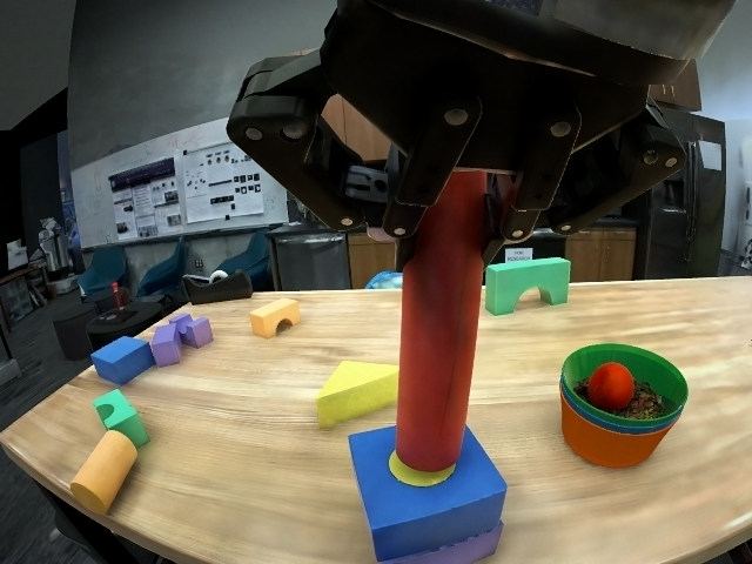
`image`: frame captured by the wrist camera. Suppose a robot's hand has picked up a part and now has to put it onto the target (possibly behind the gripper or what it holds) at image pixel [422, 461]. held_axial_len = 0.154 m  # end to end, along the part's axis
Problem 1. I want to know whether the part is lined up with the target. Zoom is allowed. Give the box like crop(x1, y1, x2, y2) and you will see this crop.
crop(270, 150, 640, 520)
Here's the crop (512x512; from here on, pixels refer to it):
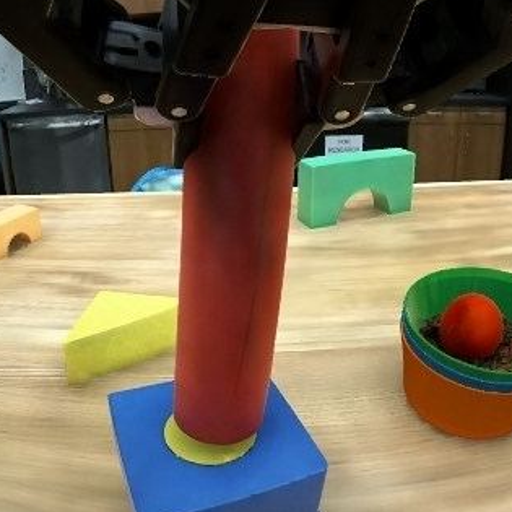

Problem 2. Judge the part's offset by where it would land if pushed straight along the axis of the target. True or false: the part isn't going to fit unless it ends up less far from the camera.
True

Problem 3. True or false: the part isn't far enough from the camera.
False

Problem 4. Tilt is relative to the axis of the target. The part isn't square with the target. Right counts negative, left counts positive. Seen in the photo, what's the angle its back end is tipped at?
-5°

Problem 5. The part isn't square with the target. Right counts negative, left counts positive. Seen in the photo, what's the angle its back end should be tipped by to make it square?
5°
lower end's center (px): (218, 415)
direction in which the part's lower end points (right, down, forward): [-0.01, 0.97, 0.26]
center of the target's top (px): (210, 429)
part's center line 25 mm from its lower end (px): (223, 368)
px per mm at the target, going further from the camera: 1.7

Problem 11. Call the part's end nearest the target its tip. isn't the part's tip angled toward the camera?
yes
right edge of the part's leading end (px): (262, 416)
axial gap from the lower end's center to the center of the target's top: 5.5 mm
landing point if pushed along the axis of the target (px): (217, 423)

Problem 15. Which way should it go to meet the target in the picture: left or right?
Left

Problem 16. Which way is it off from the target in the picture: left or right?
Right
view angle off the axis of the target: 43 deg
